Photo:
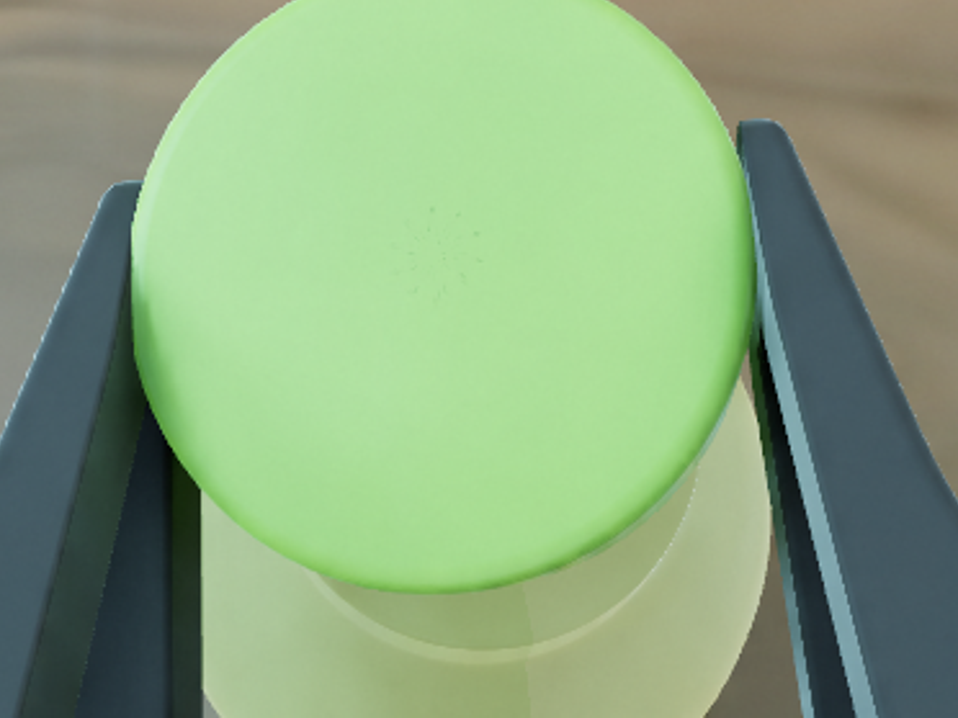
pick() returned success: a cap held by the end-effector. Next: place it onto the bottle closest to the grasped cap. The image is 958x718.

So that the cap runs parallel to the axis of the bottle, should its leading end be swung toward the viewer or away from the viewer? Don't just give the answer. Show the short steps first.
Leading end at (471, 295)
20 mm back along its center line: (439, 258)
If it were straight, that would be at (482, 214)
The difference has a component of 47.9 px toward the viewer
At about 12.44 px/mm, that's 47.9 / 12.44 = 3.9 mm
Its upper end leans asin(3.9 / 20) = 11° that way, so its leading end points away from the viewer
Final answer: Toward
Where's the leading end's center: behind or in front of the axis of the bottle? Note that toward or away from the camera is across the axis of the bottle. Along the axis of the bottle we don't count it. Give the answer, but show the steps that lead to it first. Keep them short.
Leading end at (471, 295), bottle at (485, 413)
Gap along the axis ≈ 14.9 mm
Pushed straight on, it lands at (465, 343)
Its miss has a component of 65.4 px away from the viewer
Scale that way ≈ 10.51 px/mm
Offset = 65.4 / 10.51 = 6.2 mm
Final answer: Behind
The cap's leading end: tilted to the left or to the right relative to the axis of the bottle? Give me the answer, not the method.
Right
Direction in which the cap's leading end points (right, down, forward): [0.07, 0.32, 0.94]
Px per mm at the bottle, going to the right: 10.7
